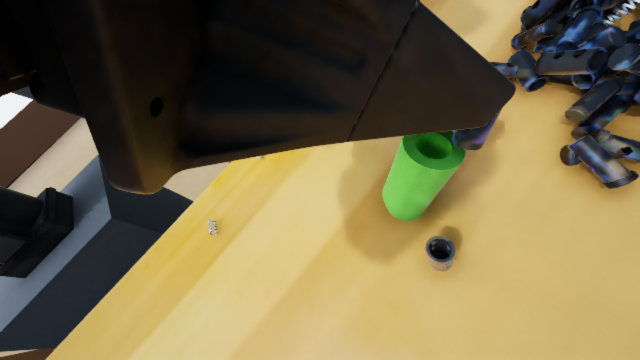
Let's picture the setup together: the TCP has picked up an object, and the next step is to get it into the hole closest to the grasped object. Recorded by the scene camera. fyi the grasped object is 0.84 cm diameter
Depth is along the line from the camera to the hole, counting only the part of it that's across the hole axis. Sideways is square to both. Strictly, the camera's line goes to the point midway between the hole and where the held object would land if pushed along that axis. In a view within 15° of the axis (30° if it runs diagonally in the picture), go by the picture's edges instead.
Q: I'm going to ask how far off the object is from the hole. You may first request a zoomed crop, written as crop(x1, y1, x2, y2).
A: crop(380, 80, 540, 240)
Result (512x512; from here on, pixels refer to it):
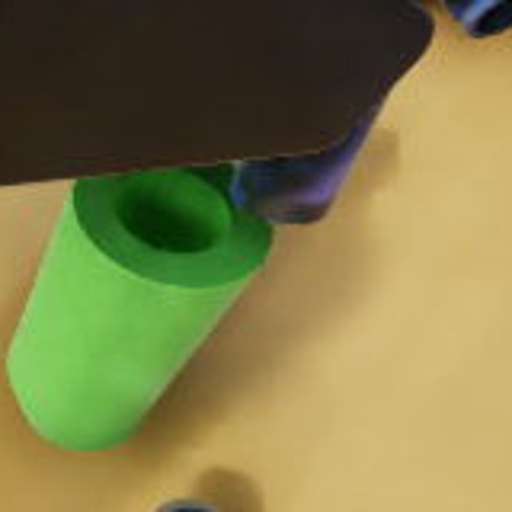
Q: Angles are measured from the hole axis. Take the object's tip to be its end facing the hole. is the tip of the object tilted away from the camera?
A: no
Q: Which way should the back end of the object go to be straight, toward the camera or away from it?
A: Toward the camera, by 13°.
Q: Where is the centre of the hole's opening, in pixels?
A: (171, 209)
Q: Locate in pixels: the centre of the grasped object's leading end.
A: (276, 202)
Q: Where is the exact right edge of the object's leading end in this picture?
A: (326, 217)
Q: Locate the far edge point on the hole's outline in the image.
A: (194, 175)
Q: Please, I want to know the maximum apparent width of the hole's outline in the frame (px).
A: 120 px
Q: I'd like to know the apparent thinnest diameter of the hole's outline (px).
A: 82 px
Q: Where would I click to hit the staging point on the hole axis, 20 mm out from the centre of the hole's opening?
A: (268, 35)
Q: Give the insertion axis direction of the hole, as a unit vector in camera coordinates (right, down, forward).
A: [0.03, 0.54, 0.84]
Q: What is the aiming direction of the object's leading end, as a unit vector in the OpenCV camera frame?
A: [0.03, 0.74, 0.67]
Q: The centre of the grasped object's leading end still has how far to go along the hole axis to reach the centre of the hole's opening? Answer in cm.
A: 0.2 cm
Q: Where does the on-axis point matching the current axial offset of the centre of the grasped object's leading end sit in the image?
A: (180, 192)
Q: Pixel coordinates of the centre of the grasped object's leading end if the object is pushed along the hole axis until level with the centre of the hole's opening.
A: (264, 219)
